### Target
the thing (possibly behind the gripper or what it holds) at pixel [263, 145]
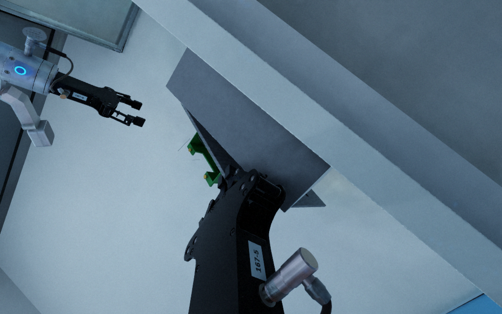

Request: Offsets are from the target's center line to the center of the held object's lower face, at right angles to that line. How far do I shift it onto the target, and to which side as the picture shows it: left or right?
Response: 13 mm to the left
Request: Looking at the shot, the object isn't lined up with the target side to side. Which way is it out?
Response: Right
